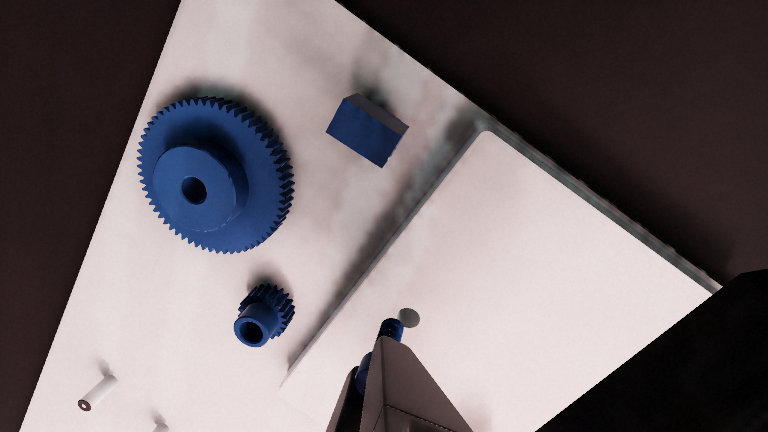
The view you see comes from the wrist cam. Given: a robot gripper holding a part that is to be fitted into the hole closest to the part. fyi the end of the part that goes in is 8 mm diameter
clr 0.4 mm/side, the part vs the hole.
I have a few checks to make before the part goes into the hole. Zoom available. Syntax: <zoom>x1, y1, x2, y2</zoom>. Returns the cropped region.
<zoom>340, 270, 440, 370</zoom>
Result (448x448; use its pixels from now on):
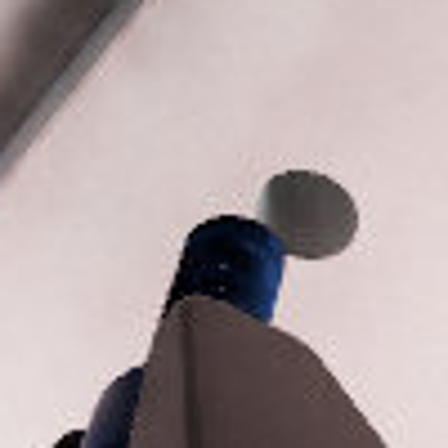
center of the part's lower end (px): [235, 255]
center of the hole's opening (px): [305, 215]
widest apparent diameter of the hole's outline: 104 px
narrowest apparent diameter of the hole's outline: 85 px
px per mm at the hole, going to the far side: 9.5
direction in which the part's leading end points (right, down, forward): [0.19, -0.37, 0.91]

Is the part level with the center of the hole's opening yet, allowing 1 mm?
no
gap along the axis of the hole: 16.7 mm
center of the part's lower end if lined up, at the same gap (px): [275, 338]
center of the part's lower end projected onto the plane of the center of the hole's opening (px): [269, 138]

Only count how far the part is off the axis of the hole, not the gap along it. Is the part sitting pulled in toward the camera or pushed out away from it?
Pulled in toward the camera, 6.6 mm.

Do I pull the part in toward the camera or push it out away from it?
Push it out away from the camera, 6.6 mm.

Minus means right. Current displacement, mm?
4.7 mm

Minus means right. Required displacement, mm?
-4.7 mm
